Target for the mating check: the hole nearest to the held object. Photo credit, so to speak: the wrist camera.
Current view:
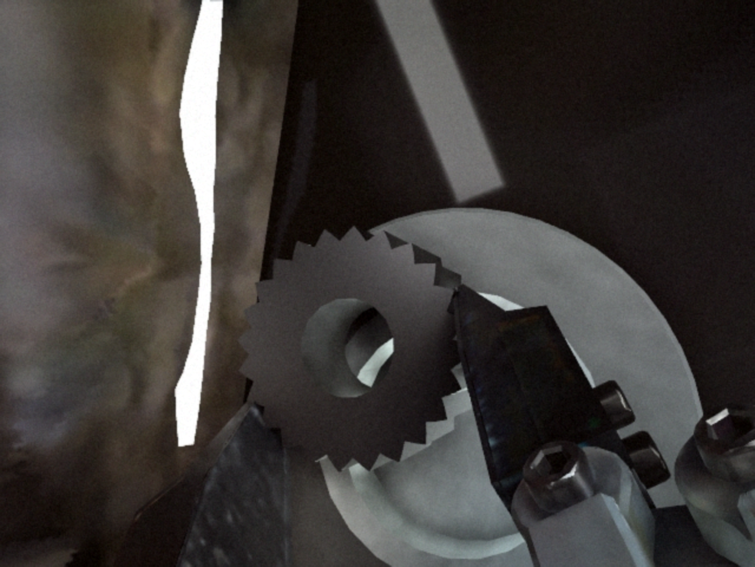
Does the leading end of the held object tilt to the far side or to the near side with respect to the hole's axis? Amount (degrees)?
0.7 degrees to the far side

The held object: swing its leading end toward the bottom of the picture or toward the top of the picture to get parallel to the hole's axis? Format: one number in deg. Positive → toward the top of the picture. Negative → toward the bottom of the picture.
0.6

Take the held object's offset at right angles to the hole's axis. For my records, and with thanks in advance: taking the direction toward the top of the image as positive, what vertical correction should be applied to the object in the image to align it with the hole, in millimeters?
-19.3 mm

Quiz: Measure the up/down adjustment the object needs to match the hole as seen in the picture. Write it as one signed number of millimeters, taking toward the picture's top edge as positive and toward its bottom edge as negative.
-19.3 mm

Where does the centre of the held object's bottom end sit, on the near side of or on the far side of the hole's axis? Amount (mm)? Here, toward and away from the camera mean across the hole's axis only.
7.3 mm to the far side

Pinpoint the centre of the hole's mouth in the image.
x=453, y=437

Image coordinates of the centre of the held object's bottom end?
x=384, y=347

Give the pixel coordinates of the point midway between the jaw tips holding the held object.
x=367, y=349

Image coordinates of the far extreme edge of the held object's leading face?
x=291, y=375

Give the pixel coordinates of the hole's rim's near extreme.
x=570, y=406

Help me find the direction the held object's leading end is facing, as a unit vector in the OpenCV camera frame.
[0.31, 0.08, 0.95]

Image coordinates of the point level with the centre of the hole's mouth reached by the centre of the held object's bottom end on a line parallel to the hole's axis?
x=388, y=347
